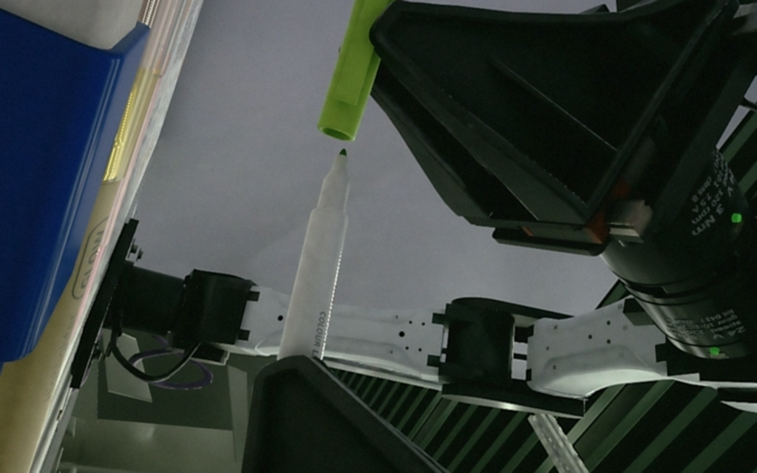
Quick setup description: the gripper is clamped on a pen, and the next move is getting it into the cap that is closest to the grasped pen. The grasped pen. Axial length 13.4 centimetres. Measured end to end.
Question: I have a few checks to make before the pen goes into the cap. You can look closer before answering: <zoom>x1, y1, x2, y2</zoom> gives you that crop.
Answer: <zoom>280, 110, 410, 240</zoom>
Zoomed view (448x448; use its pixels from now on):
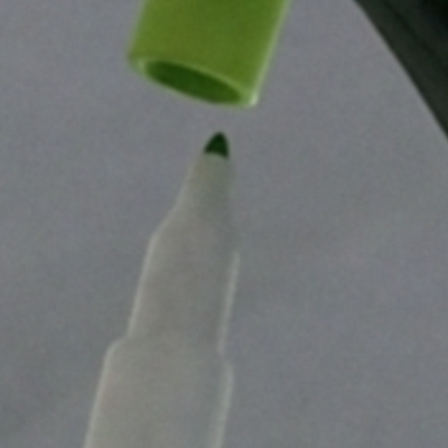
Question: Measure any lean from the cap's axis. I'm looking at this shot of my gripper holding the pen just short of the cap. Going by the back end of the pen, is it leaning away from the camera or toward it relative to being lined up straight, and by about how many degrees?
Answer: Toward the camera, 26.3°
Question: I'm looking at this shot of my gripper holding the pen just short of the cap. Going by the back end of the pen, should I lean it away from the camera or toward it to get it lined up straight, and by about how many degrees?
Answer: Away from the camera, 26.3°
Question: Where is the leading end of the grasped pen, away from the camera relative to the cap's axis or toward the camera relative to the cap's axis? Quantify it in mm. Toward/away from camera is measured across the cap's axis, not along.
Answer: 7 mm away
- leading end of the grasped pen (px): [220, 133]
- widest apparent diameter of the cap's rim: 104 px
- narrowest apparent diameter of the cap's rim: 24 px
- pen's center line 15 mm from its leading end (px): [190, 277]
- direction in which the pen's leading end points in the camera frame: [0.13, -0.86, 0.49]
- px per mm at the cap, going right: 12.4
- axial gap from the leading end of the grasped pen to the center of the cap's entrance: 2 mm
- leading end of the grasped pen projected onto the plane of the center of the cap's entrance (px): [227, 112]
